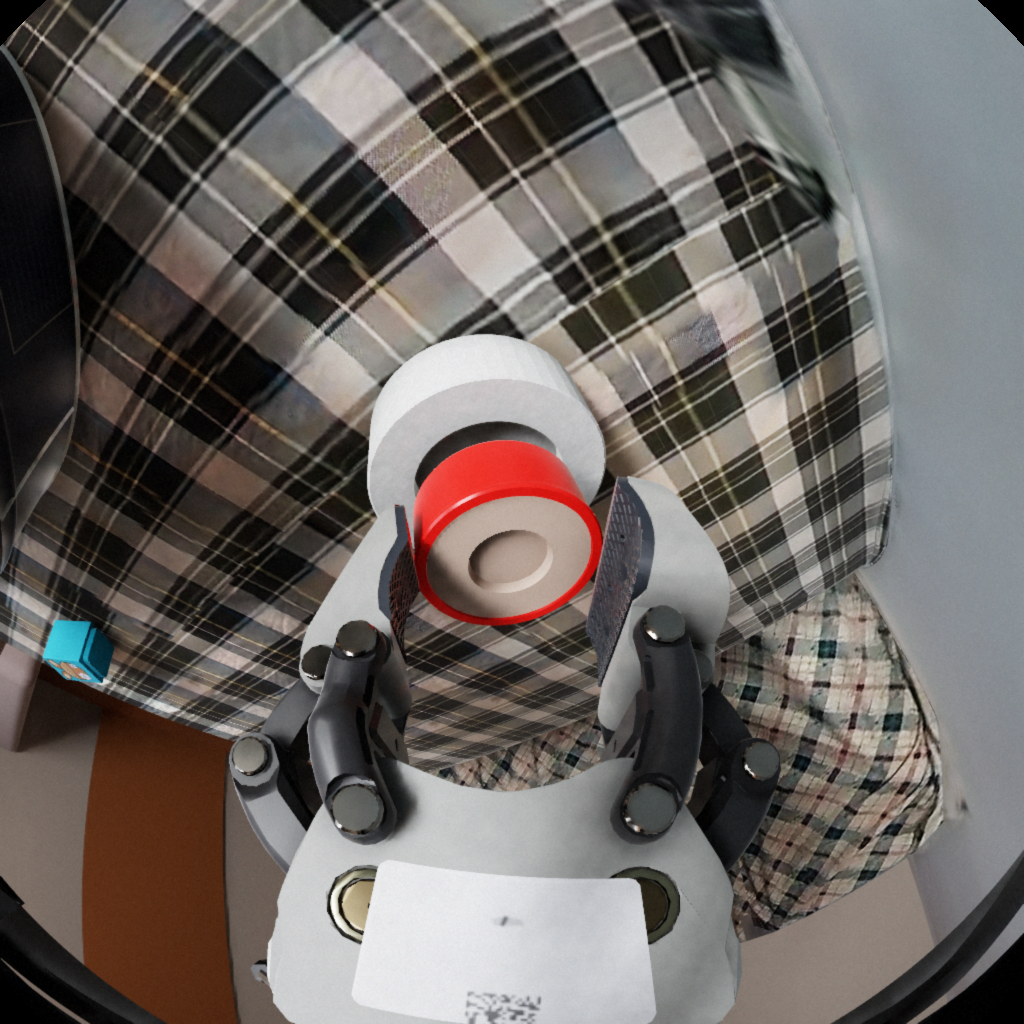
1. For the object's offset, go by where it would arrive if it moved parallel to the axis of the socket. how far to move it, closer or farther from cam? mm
farther, 5.9 mm

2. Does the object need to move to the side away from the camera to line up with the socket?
Yes

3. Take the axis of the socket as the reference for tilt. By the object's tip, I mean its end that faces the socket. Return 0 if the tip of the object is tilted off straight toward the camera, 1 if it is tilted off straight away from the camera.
1

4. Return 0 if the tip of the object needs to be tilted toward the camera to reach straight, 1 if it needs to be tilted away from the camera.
0

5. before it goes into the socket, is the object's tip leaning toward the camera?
no
